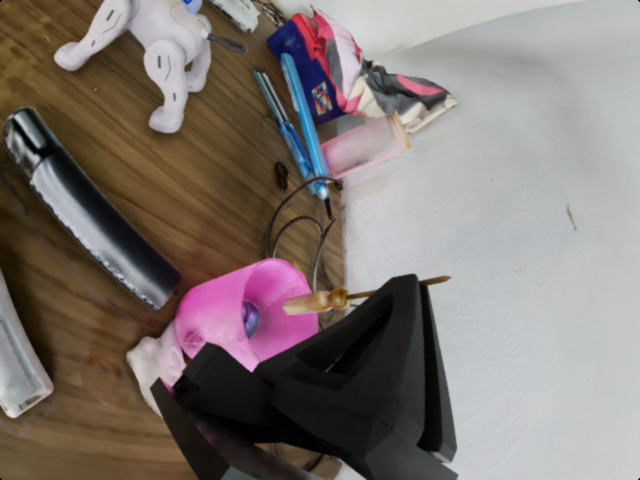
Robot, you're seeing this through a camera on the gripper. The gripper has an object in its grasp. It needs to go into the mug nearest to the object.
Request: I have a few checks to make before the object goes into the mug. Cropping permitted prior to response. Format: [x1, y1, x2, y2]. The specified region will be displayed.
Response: [140, 160, 400, 420]
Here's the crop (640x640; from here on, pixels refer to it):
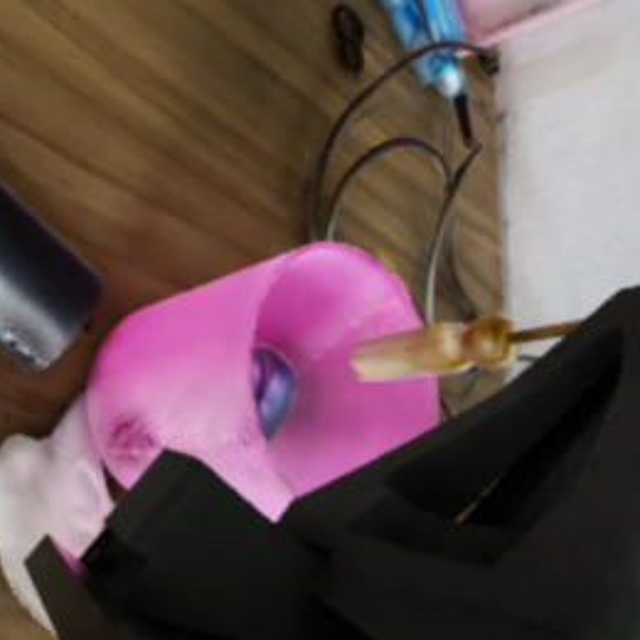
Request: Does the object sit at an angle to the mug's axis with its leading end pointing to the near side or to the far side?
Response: far side
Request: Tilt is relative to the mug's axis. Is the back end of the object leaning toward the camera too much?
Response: Yes
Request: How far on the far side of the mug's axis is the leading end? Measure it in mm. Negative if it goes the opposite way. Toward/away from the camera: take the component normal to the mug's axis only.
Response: 0.3
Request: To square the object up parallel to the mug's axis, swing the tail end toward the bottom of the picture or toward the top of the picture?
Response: up
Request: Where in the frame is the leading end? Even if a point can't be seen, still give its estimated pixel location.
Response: (362, 360)
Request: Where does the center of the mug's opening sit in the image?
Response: (357, 381)
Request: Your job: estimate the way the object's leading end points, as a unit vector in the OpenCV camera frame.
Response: [-0.67, 0.26, 0.69]
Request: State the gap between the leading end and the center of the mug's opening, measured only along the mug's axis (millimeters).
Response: 3.1
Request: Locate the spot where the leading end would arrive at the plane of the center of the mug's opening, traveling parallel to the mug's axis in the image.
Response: (354, 362)
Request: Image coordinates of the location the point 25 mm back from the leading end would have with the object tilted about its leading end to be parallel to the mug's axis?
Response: (435, 347)
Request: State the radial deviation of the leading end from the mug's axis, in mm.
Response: 5.7
